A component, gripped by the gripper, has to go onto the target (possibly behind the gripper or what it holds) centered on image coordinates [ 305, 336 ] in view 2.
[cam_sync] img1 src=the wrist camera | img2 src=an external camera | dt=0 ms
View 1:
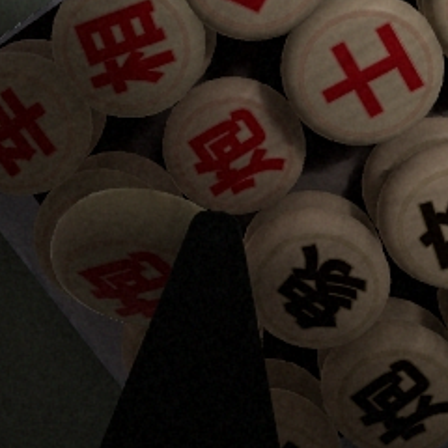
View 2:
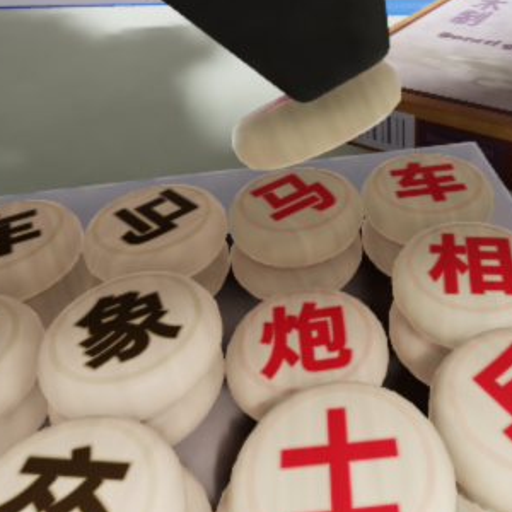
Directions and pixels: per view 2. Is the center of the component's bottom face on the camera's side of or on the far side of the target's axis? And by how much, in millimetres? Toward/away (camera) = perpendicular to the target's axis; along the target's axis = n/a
Far side, 10.2 mm
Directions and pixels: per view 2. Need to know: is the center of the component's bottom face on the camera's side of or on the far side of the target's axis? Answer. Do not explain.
Far side
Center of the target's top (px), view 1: (233, 154)
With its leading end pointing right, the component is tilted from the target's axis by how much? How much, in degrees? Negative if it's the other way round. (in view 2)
19.9
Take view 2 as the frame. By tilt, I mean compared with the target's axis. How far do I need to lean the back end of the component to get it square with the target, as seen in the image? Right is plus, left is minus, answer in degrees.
19.9°
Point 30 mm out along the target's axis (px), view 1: (235, 237)
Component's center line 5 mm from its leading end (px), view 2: (314, 107)
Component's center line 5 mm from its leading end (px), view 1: (144, 267)
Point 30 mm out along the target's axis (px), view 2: (286, 182)
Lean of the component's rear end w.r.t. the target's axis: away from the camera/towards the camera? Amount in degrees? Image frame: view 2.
Away, 20.1 degrees
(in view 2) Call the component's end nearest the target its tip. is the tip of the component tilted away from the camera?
no
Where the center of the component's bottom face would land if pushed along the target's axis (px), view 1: (167, 152)
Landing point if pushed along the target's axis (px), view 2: (339, 288)
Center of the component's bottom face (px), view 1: (150, 236)
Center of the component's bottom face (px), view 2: (328, 137)
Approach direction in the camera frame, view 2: [0.04, 0.86, 0.51]
